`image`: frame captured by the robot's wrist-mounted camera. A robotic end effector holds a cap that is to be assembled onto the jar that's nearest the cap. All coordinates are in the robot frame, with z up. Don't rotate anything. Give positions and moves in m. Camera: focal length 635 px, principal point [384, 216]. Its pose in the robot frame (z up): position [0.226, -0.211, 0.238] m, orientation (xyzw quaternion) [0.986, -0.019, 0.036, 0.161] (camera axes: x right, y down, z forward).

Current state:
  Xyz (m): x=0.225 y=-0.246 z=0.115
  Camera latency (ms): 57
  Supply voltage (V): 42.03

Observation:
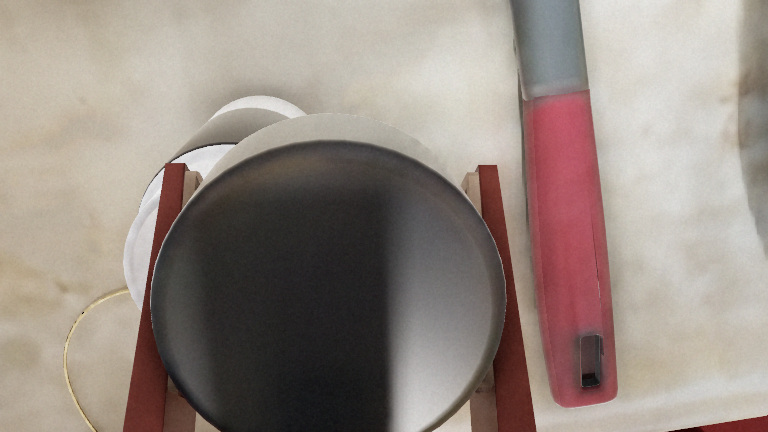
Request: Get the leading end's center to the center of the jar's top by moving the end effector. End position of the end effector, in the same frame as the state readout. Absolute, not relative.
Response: x=0.200 y=-0.259 z=0.086
